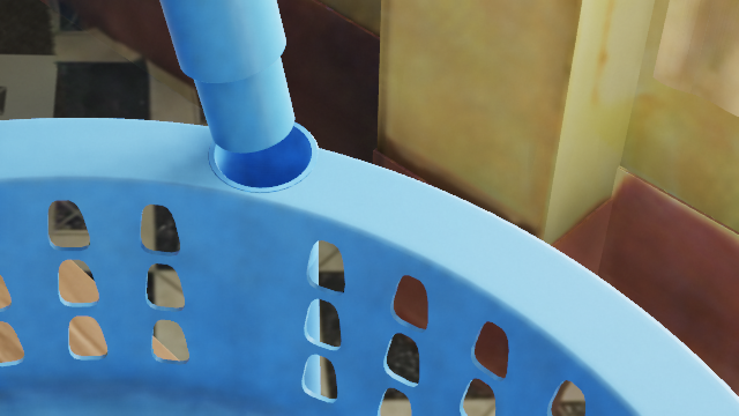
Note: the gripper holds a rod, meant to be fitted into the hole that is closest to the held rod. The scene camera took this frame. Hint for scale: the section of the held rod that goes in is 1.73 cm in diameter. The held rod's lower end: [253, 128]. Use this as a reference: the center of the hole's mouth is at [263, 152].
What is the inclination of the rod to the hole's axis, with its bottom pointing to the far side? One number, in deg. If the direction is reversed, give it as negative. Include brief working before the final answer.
Bottom at [253, 128]
20 mm back along its center line: [230, 45]
If it were straight, that would be at [249, 53]
The difference has a component of 11.3 px to the far side
At about 3.39 px/mm, that's 11.3 / 3.39 = 3.3 mm
Its top leans asin(3.3 / 20) = 9° that way, so its bottom points to the near side
Final answer: -9
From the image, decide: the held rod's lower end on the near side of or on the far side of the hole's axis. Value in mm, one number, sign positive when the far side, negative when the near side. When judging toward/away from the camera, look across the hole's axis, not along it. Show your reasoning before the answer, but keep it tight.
Bottom at [253, 128], hole at [263, 152]
Gap along the axis ≈ 5.4 mm
Pushed straight in, it lands at [255, 147]
Its miss has a component of 5.6 px to the far side
Scale that way ≈ 3.43 px/mm
Offset = 5.6 / 3.43 = 1.6 mm
Final answer: 1.6
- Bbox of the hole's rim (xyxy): [215, 120, 310, 187]
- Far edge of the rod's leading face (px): [253, 105]
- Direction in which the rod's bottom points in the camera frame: [0.17, 0.77, 0.61]
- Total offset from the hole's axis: 2.3 mm
